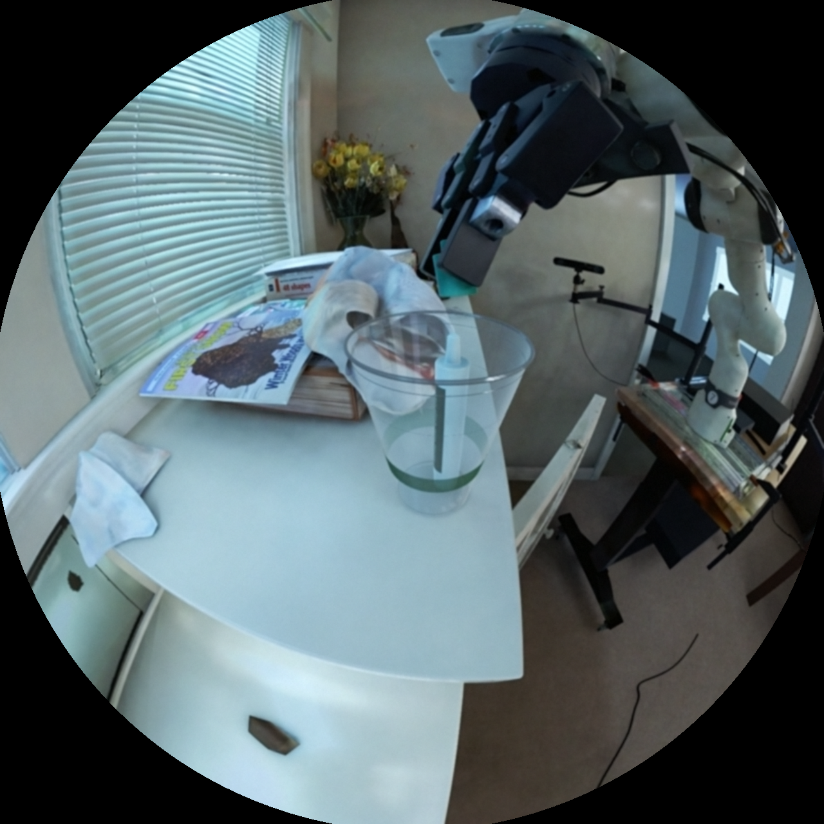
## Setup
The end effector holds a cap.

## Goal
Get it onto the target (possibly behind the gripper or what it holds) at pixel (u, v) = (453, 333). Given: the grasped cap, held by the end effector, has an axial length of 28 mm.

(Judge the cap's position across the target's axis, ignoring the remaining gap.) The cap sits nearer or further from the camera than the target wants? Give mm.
Further, 3 mm.
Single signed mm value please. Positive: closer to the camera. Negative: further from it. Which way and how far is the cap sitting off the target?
-3
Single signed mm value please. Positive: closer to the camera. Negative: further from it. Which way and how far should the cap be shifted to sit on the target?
3
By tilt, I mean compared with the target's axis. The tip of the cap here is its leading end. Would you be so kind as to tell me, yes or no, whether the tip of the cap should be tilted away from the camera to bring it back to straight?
Yes
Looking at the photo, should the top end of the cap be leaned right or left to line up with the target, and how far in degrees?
Right, 9°
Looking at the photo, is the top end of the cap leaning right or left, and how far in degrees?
Left, 9°
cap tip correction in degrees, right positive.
-9
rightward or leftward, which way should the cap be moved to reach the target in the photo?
leftward
